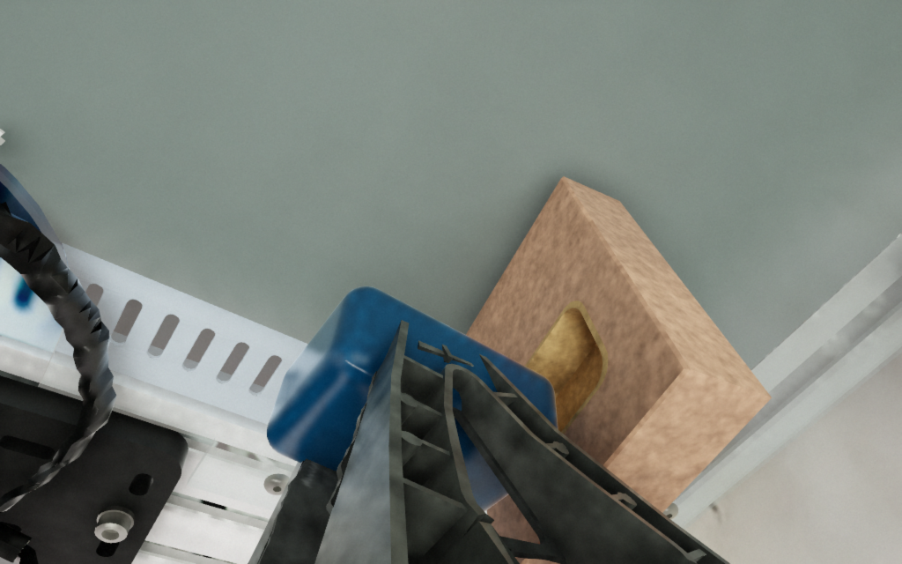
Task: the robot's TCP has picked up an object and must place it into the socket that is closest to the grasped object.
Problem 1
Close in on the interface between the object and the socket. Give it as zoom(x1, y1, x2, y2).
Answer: zoom(270, 94, 740, 564)
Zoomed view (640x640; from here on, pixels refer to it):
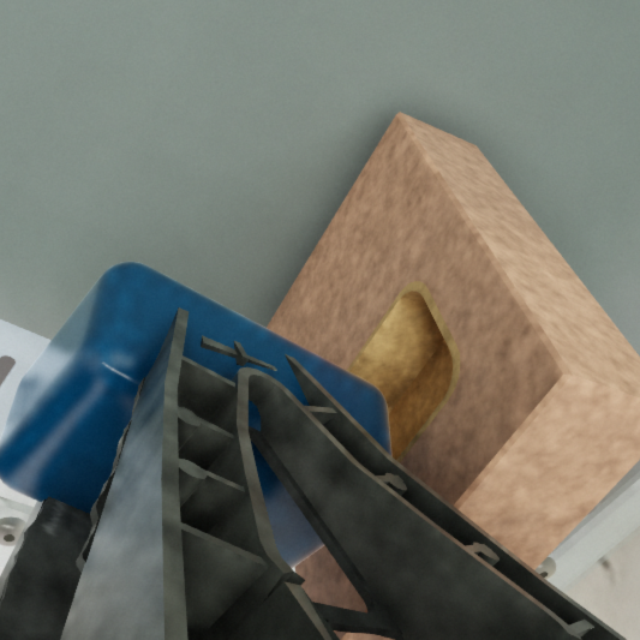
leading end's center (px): (330, 495)
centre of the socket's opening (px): (373, 409)
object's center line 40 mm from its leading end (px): (108, 393)
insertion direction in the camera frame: [0.89, 0.31, 0.34]
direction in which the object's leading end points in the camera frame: [0.83, 0.46, 0.32]
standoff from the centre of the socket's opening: 5.6 mm
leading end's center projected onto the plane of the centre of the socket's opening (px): (360, 503)
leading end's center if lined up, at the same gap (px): (344, 400)

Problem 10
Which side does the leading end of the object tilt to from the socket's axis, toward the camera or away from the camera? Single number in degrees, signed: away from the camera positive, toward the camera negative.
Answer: 1

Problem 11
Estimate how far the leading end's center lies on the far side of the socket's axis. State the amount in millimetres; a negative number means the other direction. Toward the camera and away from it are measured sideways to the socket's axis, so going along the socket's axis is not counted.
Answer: -3.0

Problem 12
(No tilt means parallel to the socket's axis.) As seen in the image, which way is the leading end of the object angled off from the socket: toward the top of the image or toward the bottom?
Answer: bottom

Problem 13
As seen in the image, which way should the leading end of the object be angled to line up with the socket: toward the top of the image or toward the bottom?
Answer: top

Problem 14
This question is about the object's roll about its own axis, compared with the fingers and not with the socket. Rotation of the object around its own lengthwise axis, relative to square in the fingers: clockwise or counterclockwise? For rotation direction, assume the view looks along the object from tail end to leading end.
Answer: clockwise

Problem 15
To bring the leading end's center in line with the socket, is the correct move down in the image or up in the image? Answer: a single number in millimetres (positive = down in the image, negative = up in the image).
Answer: -15.1

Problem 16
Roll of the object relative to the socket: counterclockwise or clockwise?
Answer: clockwise

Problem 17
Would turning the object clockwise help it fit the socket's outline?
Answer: No.
